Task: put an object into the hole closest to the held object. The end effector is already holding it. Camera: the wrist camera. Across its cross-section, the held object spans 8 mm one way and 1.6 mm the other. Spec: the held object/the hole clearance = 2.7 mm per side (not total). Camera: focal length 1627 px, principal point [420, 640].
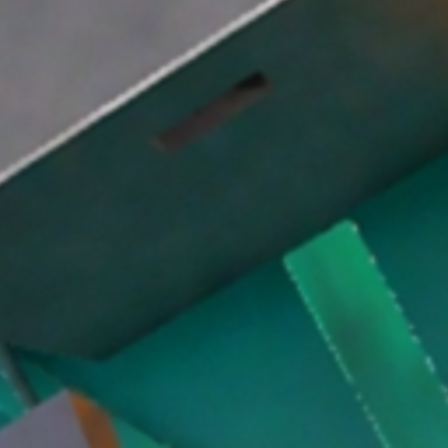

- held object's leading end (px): [316, 238]
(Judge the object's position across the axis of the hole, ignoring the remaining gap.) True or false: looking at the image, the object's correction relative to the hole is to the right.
False
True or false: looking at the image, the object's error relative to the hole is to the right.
True
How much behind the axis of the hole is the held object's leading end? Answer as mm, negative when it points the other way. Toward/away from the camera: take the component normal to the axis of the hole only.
2.0
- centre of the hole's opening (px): [212, 114]
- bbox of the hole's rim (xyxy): [146, 70, 277, 156]
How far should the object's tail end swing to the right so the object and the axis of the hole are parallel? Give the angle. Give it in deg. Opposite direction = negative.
-1
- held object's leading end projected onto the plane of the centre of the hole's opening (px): [245, 104]
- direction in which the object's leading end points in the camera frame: [-0.48, -0.88, 0.02]
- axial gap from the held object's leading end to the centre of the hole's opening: 15.7 mm
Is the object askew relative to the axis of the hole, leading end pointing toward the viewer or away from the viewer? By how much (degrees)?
0°
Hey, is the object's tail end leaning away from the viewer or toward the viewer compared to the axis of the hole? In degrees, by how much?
0°
